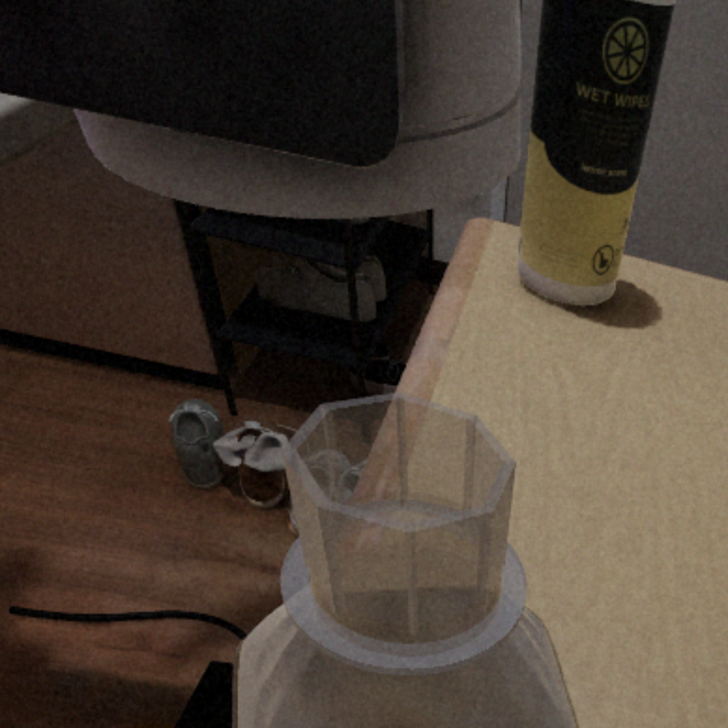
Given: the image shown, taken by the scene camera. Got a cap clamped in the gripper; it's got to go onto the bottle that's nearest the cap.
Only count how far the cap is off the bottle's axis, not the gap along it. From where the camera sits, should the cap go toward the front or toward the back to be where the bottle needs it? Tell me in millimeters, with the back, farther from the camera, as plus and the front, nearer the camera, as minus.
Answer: +2 mm

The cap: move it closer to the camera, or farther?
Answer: Farther

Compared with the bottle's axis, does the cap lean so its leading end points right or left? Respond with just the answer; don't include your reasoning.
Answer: right

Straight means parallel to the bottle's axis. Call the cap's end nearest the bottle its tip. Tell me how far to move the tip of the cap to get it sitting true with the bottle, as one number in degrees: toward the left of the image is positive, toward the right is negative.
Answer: 6°
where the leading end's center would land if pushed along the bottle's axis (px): (355, 464)
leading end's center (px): (318, 136)
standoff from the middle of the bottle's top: 30 mm
